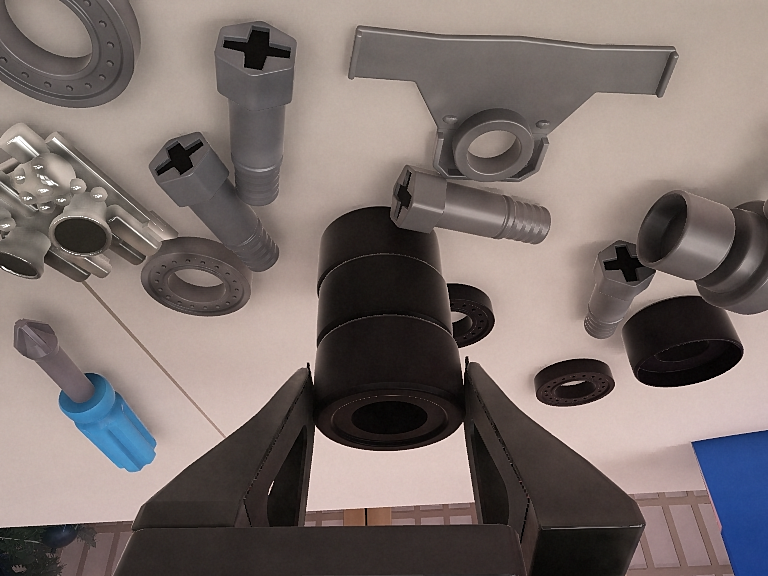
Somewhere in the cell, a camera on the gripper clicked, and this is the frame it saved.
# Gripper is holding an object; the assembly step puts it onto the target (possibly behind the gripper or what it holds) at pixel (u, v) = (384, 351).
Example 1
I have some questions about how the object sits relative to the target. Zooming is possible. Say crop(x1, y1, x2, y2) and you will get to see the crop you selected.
crop(260, 200, 530, 470)
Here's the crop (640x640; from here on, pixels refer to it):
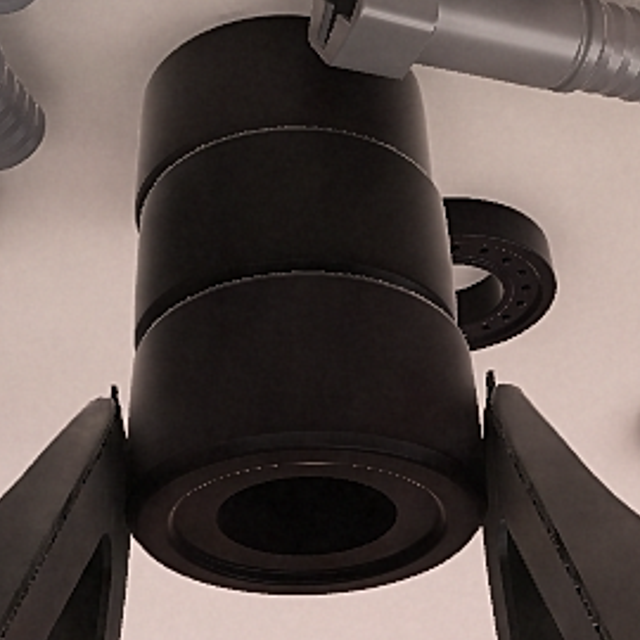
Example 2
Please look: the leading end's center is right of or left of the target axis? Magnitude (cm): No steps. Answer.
right, 0.08 cm
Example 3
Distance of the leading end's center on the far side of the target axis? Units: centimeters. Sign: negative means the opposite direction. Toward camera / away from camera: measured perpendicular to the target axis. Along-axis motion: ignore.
-0.37
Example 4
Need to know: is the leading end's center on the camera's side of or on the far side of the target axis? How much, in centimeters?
camera's side, 0.37 cm
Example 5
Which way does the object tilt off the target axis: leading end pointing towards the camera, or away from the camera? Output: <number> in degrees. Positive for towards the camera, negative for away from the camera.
-2
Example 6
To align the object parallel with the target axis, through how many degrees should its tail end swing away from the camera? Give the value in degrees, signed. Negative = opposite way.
2
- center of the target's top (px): (295, 358)
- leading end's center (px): (301, 366)
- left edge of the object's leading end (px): (134, 371)
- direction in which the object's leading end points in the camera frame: [-0.02, -0.78, 0.62]
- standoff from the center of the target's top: 0.34 cm
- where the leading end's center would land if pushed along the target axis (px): (301, 344)
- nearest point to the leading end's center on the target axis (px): (296, 380)
